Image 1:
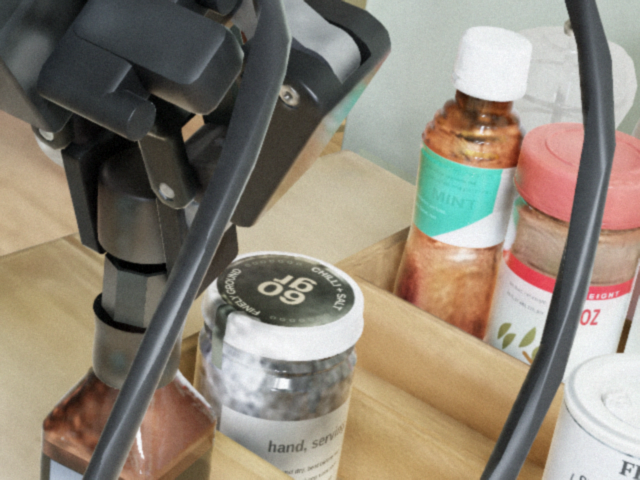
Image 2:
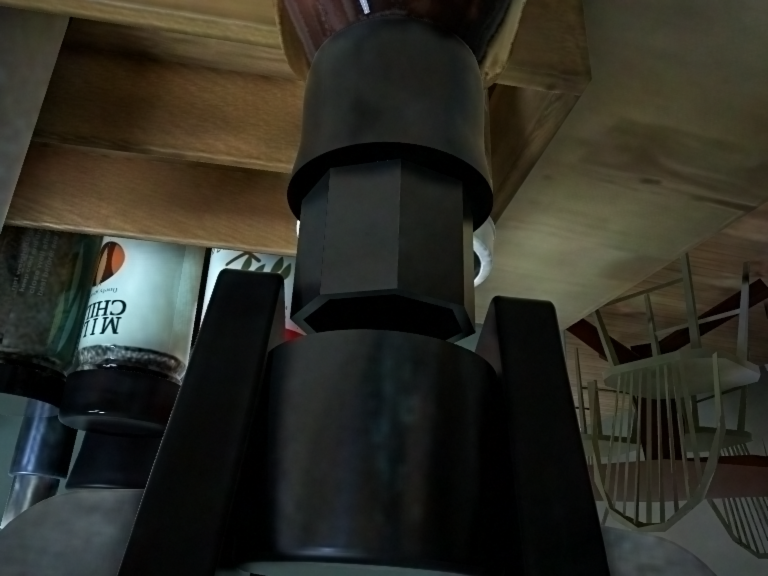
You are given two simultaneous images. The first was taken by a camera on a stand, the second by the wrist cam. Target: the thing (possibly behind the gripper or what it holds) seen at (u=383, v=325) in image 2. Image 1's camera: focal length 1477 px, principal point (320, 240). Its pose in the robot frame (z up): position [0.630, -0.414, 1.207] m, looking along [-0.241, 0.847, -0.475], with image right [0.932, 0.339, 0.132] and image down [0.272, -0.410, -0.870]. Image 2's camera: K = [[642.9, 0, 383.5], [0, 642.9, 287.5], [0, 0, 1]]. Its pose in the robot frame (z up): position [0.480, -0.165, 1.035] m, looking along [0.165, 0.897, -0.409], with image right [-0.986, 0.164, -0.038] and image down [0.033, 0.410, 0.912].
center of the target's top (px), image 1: (145, 256)
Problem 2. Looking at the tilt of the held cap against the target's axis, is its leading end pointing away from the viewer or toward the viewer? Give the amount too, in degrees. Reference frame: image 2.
away, 4°
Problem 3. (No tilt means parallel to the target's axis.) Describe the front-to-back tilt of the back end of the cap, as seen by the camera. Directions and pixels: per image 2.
Leaning toward the camera
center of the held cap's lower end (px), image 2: (379, 378)
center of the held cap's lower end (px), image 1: (147, 236)
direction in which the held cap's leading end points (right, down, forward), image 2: [0.06, -0.88, 0.47]
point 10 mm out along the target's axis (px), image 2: (380, 411)
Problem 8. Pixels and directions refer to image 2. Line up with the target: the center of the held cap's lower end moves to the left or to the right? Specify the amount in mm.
0 mm
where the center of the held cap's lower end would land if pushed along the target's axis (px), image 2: (381, 324)
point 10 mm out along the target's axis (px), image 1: (148, 224)
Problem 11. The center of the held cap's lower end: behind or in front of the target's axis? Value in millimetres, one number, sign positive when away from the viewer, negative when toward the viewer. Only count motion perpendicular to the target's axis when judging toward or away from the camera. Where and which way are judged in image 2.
-1
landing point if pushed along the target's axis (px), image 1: (145, 257)
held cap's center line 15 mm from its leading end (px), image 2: (369, 520)
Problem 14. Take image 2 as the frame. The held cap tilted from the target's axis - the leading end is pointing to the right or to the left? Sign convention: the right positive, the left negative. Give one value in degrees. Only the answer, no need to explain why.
1
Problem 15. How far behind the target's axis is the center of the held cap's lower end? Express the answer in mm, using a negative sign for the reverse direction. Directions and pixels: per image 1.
-1
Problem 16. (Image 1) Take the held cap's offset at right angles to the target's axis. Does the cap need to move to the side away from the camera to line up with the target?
Yes
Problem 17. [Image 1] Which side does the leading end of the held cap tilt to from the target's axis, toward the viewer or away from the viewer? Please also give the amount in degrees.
away, 4°
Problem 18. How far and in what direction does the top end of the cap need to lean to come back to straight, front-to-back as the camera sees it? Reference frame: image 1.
4° away from the camera
